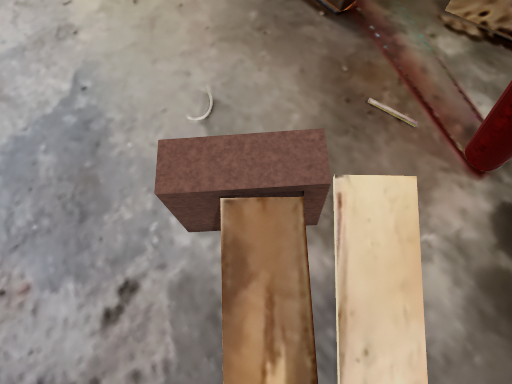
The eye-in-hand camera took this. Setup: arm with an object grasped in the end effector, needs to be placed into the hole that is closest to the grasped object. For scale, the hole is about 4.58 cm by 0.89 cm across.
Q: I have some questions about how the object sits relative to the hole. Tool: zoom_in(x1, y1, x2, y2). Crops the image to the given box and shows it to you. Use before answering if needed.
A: zoom_in(170, 104, 450, 384)
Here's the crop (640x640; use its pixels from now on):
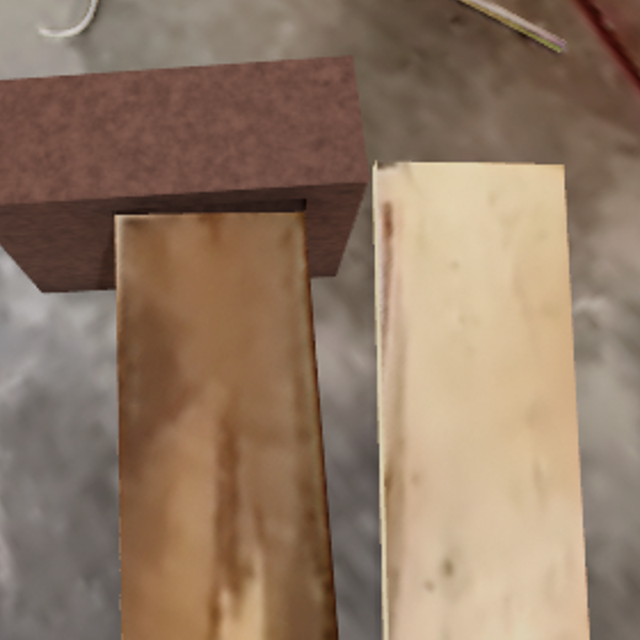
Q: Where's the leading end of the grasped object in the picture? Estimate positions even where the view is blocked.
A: (209, 216)
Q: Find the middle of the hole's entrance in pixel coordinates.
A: (209, 211)
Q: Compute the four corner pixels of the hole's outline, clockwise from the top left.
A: (110, 210), (307, 198), (305, 212), (116, 224)
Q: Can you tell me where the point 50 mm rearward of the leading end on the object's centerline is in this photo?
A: (219, 433)
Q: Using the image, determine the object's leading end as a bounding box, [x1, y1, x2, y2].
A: [114, 207, 304, 226]
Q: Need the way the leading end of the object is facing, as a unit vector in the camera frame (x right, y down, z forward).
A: [-0.04, -0.92, 0.38]
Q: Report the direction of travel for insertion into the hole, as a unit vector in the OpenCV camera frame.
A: [-0.04, -0.92, 0.38]
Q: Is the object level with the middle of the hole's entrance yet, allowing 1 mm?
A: Yes
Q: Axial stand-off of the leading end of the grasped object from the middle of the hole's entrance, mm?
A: 0.6 mm
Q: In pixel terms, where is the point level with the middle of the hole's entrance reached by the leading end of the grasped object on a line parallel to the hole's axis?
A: (209, 214)
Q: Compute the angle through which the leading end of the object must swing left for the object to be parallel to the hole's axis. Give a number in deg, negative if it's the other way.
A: 0
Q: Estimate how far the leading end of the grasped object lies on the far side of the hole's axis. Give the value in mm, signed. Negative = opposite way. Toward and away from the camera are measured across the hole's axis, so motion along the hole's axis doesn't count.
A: 2.0
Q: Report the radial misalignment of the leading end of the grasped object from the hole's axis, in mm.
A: 2.0 mm
